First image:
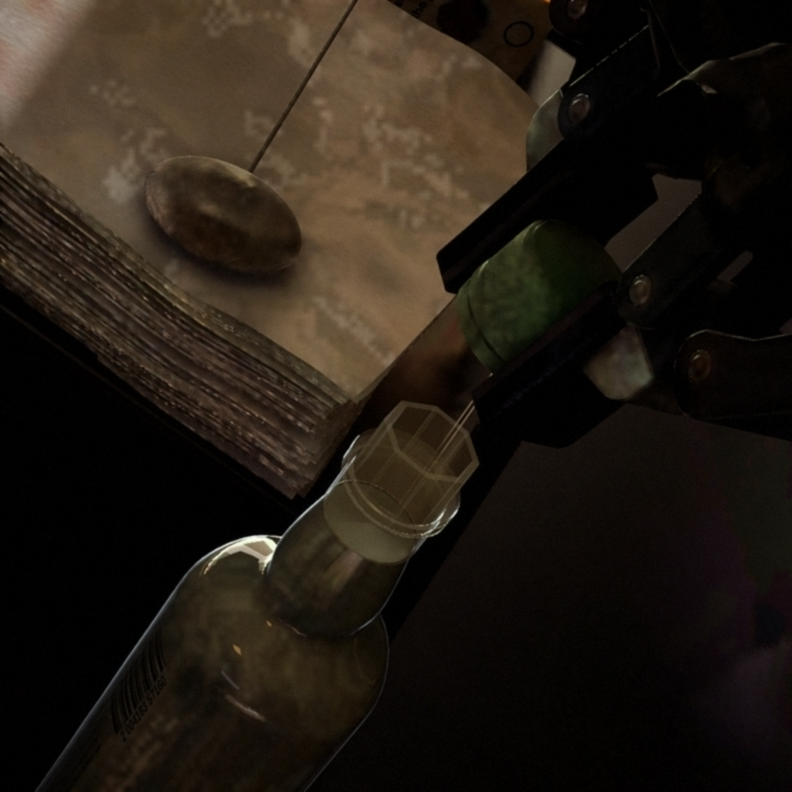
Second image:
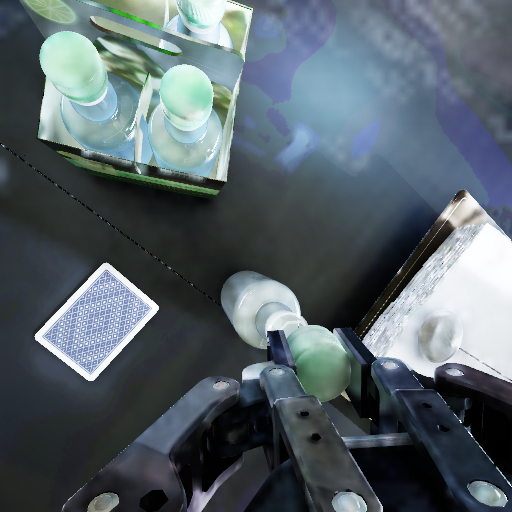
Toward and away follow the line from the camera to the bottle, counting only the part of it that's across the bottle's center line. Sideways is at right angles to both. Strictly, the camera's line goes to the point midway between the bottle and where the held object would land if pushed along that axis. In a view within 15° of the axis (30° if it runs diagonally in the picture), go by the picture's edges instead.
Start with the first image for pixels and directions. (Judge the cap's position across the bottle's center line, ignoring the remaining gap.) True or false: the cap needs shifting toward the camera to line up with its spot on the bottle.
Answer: False

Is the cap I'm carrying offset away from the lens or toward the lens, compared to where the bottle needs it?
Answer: It's offset toward the lens.

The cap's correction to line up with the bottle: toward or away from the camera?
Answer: Away

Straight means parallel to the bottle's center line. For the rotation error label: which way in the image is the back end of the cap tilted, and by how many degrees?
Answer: Right, 10°

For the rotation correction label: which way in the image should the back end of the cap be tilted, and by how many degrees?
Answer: Left, 10°

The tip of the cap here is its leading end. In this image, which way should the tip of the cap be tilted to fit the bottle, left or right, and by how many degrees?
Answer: Right, 10 degrees
